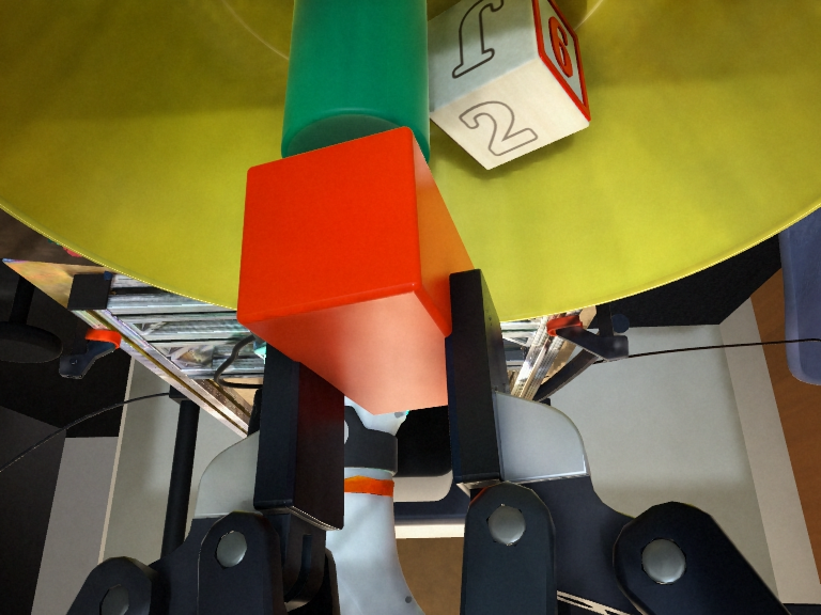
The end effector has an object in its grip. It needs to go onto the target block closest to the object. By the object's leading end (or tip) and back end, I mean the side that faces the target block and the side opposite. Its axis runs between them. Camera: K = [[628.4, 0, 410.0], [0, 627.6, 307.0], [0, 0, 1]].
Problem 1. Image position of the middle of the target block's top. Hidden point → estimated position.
(356, 162)

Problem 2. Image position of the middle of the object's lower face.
(384, 231)

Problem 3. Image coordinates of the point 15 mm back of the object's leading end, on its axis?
(387, 298)

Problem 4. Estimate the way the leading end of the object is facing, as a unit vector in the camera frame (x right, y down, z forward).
[-0.06, -0.91, 0.42]

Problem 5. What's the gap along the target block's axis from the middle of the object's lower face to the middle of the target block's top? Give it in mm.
8.5 mm

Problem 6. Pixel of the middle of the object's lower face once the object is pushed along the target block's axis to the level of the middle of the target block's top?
(384, 196)

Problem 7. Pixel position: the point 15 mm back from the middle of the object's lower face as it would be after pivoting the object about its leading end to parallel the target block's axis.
(384, 299)

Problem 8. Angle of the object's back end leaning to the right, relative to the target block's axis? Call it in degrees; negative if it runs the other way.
2

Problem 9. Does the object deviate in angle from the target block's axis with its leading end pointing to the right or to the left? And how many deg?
2 degrees left

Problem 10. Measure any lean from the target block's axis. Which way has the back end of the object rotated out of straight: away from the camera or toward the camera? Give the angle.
Toward the camera, 2°

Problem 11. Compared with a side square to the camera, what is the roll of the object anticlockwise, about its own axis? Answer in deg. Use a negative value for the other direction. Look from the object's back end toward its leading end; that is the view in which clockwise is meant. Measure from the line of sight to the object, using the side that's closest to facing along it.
17

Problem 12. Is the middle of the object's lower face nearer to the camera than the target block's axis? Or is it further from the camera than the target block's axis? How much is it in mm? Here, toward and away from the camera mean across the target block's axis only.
11.7 mm further

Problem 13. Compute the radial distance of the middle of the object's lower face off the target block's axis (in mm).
13.0
